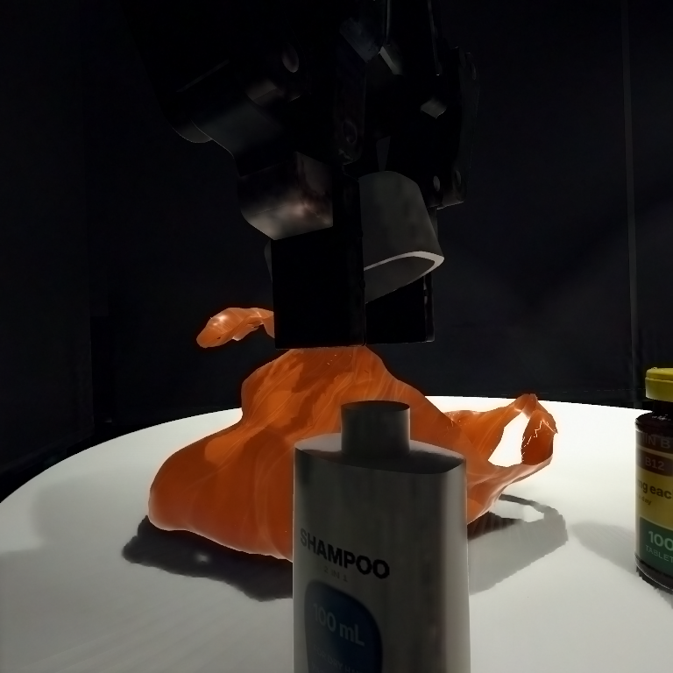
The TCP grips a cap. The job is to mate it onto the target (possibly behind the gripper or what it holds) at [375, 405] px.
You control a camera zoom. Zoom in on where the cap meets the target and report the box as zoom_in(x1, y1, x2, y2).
zoom_in(220, 230, 450, 460)
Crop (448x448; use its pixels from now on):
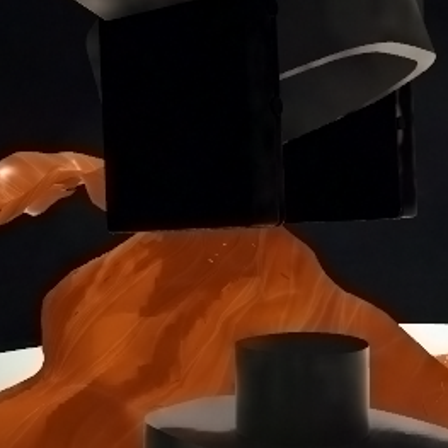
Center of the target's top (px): [301, 341]
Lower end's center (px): [270, 121]
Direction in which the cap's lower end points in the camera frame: [0.28, 0.94, -0.18]
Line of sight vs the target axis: 81.2°
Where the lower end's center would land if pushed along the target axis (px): [269, 342]
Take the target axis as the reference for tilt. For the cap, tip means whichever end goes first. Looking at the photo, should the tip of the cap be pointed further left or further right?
It should be pointed further left.
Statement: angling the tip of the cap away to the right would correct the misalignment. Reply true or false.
false
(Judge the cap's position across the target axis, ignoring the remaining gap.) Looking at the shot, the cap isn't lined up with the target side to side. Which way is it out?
Left
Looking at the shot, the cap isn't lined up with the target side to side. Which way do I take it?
Right
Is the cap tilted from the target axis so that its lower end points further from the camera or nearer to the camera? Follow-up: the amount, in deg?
9.7° nearer
